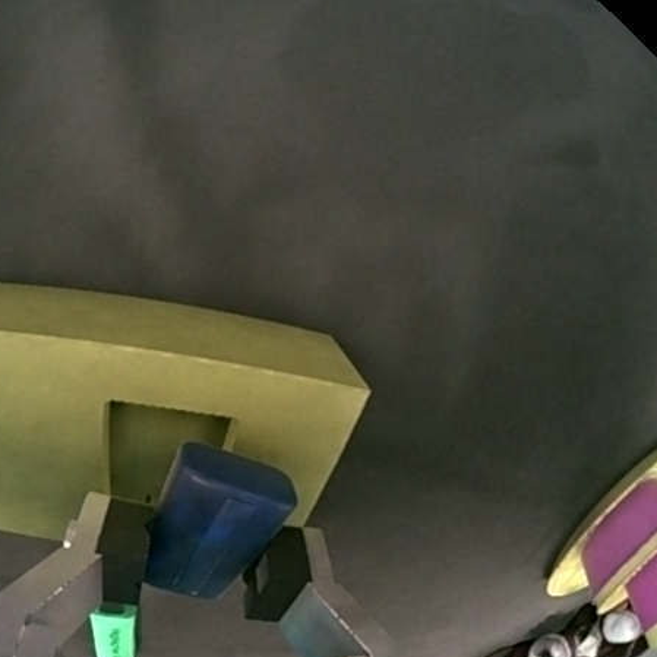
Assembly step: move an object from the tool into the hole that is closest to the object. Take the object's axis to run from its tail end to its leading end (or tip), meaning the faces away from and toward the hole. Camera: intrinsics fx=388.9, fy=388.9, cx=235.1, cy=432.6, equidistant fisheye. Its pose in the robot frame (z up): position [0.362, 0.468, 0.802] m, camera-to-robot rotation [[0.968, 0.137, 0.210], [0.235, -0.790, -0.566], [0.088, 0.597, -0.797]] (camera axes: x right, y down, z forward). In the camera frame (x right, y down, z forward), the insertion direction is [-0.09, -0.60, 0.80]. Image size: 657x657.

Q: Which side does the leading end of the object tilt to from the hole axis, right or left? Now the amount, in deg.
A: 3.5 degrees right

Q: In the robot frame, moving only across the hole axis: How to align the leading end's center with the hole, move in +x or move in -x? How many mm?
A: 11.3 mm -x

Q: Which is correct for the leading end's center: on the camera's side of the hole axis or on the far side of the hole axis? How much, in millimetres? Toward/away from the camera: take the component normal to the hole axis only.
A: 3.9 mm to the far side

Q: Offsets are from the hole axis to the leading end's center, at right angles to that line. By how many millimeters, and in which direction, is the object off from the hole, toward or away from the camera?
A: 3.9 mm away from the camera

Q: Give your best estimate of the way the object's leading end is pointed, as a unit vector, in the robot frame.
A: [0.07, -0.05, -1.00]

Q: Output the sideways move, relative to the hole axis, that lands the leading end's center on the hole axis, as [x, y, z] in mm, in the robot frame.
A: [-11.3, 2.3, 0.0]

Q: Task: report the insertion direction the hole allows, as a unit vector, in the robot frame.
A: [0.00, 0.00, -1.00]

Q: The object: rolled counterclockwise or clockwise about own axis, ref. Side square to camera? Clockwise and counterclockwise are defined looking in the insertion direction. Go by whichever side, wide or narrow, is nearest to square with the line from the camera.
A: clockwise

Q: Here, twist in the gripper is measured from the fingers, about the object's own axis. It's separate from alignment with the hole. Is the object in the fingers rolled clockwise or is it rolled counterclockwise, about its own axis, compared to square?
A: clockwise

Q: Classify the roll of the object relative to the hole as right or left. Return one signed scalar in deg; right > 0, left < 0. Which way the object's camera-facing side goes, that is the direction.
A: 10.6

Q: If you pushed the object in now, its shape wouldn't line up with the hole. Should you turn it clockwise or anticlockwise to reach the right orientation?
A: Turn it anticlockwise.

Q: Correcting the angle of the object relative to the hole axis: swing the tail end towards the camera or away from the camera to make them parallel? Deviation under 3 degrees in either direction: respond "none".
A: away
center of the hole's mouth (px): (161, 482)
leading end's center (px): (206, 511)
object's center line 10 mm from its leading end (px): (205, 543)
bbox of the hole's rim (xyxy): [101, 398, 241, 541]
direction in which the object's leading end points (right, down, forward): [-0.03, -0.54, 0.84]
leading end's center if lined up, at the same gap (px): (159, 499)
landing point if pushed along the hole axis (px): (205, 494)
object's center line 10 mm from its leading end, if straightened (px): (208, 545)
